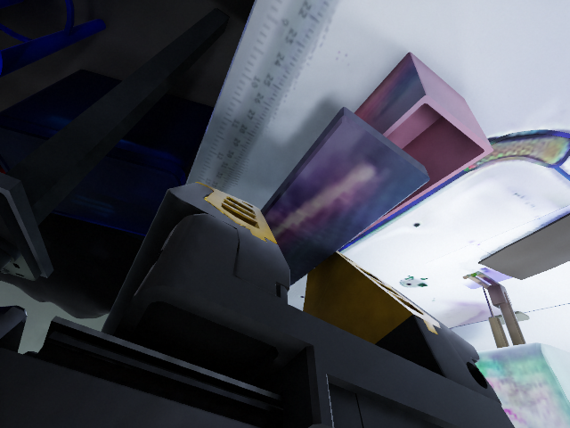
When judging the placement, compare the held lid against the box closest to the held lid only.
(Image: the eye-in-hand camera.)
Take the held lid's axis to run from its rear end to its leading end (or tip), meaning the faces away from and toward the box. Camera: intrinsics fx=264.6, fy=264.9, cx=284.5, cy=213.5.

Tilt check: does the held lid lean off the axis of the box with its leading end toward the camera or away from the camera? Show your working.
If it were straight, the held lid would be seen about 51° from end-on
It's seen about 43° from end-on
Its rear end leans 51 - 43 = 8° toward the camera, so its leading end points away from the camera
So: away
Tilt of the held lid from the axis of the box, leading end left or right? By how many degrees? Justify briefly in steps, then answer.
Leading end at [303, 221]
10 mm back along its center line: [300, 238]
If it were straight, that would be at [300, 240]
The difference has a component of 0.4 px right
At about 2.39 px/mm, that's 0.4 / 2.39 = 0.2 mm
Its rear end leans asin(0.2 / 10) = 1° that way, so its leading end points left
So: left, 1 degree
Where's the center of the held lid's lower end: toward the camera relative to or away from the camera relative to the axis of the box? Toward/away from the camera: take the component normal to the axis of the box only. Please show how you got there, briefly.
Leading end at [303, 221], box at [358, 202]
Gap along the axis ≈ 9.7 mm
Pushed straight on, it lands at [305, 205]
Its miss has a component of 6.3 px away from the camera
Scale that way ≈ 1.51 px/mm
Offset = 6.3 / 1.51 = 4.2 mm
So: away
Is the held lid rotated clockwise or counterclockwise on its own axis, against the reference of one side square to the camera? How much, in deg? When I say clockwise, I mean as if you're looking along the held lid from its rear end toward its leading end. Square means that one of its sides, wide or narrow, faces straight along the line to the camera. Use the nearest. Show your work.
Across its leading end, its midline runs from [267, 201] to [335, 240]
Square to the camera, that would run from [262, 215] to [344, 228]
So it's rolled about 28° clockwise
So: clockwise, 28 degrees
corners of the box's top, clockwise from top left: [274, 234], [426, 92], [496, 150], [324, 257]
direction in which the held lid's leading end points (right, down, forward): [0.15, -0.66, 0.74]
